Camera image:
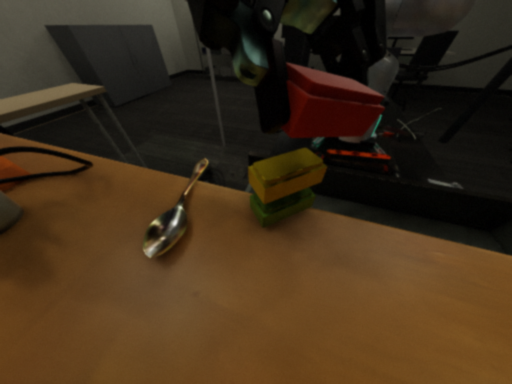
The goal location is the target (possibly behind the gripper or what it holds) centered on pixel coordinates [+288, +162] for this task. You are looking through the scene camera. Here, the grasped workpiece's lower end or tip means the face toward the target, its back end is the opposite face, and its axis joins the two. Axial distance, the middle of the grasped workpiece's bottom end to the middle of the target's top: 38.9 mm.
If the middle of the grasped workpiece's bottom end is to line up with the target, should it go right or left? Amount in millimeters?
Left, 13.2 mm
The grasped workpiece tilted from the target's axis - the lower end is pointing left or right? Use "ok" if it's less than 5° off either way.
Left
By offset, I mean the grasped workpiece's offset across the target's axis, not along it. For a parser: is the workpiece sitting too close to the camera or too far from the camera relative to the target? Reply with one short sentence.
It is too close to the camera.
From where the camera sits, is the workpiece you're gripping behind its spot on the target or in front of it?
In front
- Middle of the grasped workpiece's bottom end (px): [315, 123]
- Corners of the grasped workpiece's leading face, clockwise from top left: [262, 107], [331, 113], [362, 136], [289, 138]
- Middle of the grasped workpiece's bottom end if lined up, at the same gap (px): [296, 115]
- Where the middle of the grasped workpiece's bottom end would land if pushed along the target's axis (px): [303, 170]
